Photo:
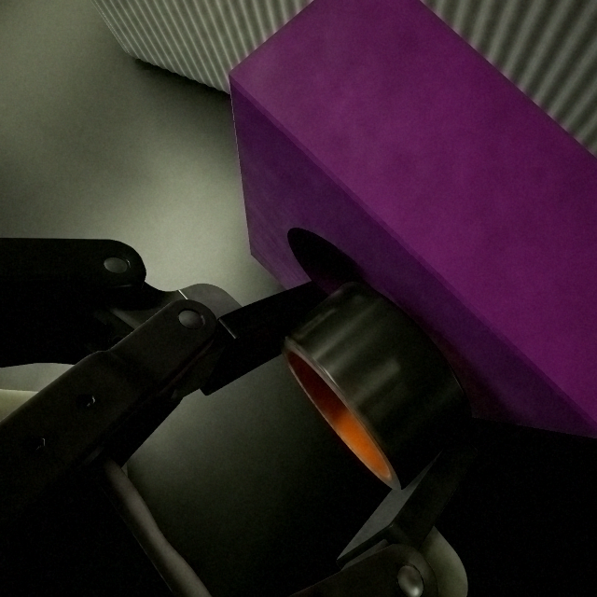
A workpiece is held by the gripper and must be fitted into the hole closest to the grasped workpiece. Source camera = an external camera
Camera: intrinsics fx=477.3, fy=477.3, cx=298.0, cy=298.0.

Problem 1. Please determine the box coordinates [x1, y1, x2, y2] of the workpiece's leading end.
[341, 280, 473, 428]
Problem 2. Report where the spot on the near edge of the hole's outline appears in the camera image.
x=368, y=271
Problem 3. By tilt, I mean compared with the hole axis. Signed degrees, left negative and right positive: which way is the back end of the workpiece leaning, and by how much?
-7°
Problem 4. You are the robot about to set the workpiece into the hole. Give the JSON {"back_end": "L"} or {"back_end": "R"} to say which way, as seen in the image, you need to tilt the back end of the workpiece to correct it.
{"back_end": "R"}
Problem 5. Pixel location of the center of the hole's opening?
x=354, y=298
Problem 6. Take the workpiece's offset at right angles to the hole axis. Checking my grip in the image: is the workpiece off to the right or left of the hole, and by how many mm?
Right, 19 mm
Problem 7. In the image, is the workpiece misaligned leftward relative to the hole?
No
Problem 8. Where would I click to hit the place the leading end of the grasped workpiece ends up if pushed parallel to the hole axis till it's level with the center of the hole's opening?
x=411, y=342
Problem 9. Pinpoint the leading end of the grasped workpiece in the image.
x=400, y=354
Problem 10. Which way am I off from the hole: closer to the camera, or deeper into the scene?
Closer to the camera.
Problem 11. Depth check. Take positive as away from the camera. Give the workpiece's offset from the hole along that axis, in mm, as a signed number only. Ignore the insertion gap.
-7
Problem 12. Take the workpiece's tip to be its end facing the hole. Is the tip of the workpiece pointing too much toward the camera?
No
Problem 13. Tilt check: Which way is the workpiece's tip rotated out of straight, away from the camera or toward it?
The tip is rotated 5° away from the camera.
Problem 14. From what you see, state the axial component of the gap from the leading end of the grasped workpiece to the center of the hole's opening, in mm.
4
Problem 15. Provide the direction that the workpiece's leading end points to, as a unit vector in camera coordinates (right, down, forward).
[0.78, -0.58, 0.23]
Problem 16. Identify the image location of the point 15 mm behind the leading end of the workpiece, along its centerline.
x=356, y=391
